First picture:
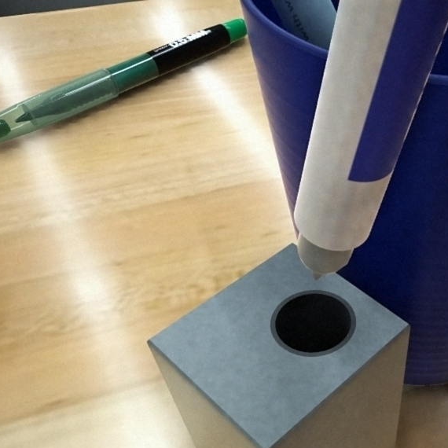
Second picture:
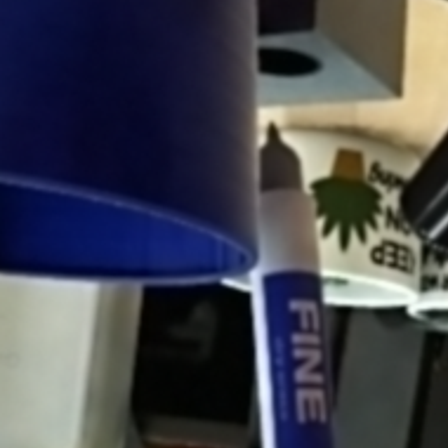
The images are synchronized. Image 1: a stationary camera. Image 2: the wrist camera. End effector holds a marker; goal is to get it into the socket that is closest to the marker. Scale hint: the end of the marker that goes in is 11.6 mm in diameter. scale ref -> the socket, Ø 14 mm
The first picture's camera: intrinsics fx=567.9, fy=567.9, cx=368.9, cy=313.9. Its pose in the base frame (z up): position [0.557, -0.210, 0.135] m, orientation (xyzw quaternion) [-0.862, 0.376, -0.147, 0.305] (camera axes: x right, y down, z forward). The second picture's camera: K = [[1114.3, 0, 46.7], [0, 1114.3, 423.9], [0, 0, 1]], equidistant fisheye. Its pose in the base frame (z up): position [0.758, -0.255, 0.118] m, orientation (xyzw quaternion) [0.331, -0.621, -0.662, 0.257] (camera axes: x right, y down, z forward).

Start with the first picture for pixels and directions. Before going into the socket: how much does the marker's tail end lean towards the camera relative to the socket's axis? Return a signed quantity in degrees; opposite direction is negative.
+8
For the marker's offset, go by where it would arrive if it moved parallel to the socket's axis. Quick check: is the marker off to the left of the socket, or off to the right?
It's off to the right.
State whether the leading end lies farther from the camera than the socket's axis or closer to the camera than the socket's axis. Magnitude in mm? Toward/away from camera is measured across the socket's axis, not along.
0 mm
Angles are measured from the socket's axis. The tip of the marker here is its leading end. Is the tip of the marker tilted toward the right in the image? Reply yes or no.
no
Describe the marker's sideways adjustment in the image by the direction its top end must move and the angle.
Left, 12°
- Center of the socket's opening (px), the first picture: [313, 321]
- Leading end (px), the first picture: [315, 278]
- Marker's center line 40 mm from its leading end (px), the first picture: [376, 72]
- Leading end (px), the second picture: [271, 122]
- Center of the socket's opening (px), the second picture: [278, 62]
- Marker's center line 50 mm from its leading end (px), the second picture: [296, 412]
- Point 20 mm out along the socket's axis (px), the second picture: [268, 173]
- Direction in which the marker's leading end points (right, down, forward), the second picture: [-0.02, -0.98, 0.20]
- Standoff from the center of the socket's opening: 11 mm
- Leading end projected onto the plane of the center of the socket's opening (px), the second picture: [276, 60]
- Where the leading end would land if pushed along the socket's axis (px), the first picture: [318, 319]
